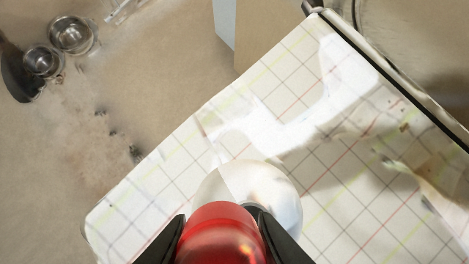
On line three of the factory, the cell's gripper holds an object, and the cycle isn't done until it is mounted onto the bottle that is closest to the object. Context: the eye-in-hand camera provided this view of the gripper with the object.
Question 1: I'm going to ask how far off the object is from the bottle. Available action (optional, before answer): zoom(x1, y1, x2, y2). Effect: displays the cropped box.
zoom(140, 74, 330, 264)
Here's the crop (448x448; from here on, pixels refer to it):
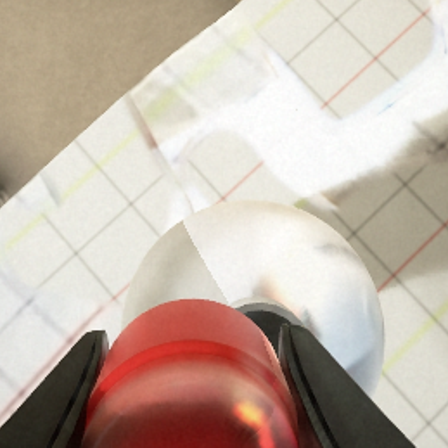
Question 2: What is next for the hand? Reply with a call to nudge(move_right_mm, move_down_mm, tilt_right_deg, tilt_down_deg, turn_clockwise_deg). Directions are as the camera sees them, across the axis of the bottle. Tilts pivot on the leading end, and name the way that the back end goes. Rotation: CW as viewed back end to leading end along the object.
nudge(12.0, 0.6, -3, -10, 0)
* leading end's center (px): x=191, y=385
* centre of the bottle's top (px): x=260, y=360
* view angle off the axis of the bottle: 10.2°
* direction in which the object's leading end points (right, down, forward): [-0.05, 0.02, 1.00]
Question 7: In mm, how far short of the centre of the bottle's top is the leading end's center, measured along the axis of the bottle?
Can't tell exactly from nearly end-on: about 16 to 30 mm. A look from the side would help.
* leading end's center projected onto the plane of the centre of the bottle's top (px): x=199, y=357
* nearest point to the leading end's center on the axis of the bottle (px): x=267, y=389
